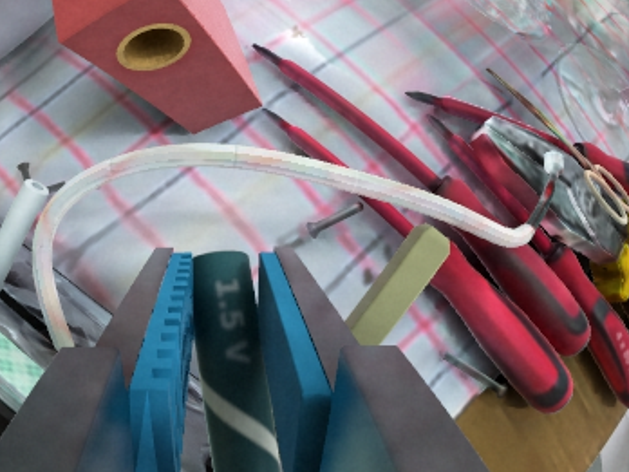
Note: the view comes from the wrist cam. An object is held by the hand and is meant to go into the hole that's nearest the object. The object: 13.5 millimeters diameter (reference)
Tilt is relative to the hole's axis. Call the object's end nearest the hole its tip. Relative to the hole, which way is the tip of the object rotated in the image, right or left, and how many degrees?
Right, 7 degrees

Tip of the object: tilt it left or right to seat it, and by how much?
Left by 7°

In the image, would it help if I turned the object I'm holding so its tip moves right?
No

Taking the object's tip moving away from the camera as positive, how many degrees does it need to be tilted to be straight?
-5°

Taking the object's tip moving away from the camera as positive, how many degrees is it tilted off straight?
5°

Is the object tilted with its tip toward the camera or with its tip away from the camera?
It's tilted 5° with its tip away from the camera.

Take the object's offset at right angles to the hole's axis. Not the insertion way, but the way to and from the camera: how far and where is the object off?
2 mm too far from the camera

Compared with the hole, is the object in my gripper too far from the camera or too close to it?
It's too far from the camera.
